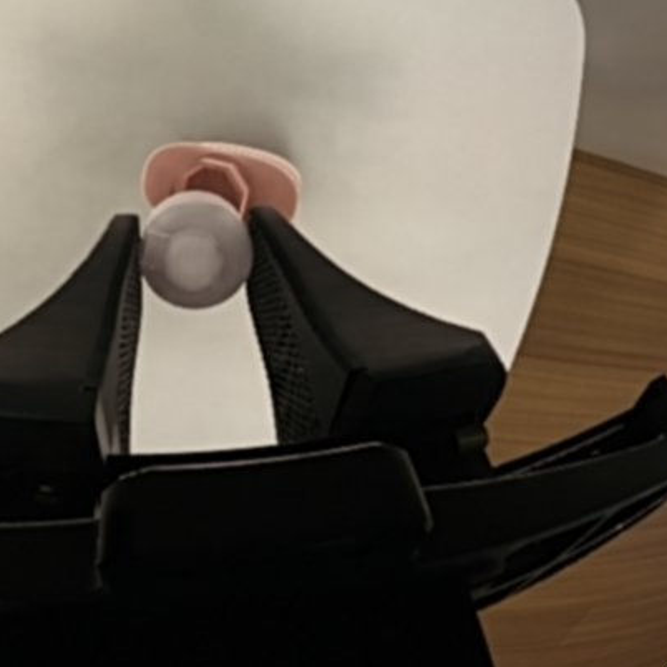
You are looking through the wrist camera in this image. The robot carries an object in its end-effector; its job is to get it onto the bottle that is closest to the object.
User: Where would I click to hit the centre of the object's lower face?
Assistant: [194, 240]

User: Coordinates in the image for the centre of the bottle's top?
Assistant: [205, 199]

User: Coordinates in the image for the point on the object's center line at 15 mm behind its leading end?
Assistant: [196, 259]

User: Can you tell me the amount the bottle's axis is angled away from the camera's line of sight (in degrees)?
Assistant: 11°

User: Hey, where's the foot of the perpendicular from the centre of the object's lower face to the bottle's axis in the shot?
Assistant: [201, 201]

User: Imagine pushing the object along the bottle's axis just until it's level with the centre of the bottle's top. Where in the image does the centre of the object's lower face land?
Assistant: [197, 237]

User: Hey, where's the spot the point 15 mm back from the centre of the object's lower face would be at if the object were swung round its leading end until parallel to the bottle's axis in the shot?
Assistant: [181, 253]

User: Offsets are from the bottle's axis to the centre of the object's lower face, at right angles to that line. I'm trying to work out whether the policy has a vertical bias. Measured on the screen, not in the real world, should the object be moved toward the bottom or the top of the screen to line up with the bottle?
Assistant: Top

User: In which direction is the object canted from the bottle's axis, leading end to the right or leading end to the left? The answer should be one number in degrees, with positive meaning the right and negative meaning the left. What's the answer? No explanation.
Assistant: -13

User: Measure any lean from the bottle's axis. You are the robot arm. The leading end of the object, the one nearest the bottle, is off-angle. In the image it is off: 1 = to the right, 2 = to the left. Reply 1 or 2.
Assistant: 2

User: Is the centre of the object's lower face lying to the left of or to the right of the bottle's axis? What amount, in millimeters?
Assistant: Left, 1.8 mm

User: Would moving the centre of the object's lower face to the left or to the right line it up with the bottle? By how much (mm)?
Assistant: Right, 1.8 mm

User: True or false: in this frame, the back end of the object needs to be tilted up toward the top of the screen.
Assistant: True

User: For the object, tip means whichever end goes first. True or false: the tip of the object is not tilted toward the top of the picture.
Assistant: False
